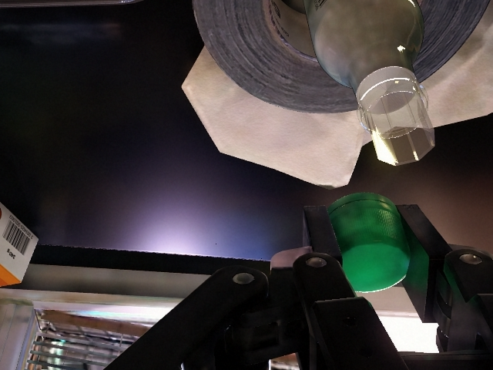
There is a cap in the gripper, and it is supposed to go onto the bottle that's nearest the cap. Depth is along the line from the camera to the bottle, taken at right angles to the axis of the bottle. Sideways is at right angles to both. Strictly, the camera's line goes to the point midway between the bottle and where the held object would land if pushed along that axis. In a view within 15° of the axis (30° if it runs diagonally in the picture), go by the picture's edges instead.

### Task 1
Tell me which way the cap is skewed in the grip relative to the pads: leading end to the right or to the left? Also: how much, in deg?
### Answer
0°

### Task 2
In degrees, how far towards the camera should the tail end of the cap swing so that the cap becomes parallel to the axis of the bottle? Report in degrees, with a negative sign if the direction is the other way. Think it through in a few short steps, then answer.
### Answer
If it were straight, the cap would be seen about 55° from end-on
It's seen about 46° from end-on
Its tail end leans 55 - 46 = 9° nearer to the camera, so its leading end points further from the camera
So: -9

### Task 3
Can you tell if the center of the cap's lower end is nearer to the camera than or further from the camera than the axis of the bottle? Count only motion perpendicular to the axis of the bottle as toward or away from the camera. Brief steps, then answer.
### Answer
Leading end at (359, 220), bottle at (405, 145)
Gap along the axis ≈ 22.3 mm
Pushed straight on, it lands at (348, 171)
Its miss has a component of 9.6 px further from the camera
Scale that way ≈ 1.87 px/mm
Offset = 9.6 / 1.87 = 5.1 mm
So: Further

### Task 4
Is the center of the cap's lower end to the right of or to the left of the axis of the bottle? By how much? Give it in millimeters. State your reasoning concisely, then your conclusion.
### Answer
Leading end at (359, 220), bottle at (405, 145)
Gap along the axis ≈ 22.3 mm
Pushed straight on, it lands at (348, 171)
Its miss has a component of 61.8 px to the left
Scale that way ≈ 2.91 px/mm
Offset = 61.8 / 2.91 = 21.2 mm
So: 21.2 mm left

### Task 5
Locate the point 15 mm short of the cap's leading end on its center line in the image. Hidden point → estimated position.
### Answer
(367, 254)

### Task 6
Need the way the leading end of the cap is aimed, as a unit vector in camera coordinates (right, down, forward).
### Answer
[0.02, -0.65, 0.76]

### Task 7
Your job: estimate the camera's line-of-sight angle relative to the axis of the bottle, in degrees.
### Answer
48

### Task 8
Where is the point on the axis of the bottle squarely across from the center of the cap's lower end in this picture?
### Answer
(422, 194)
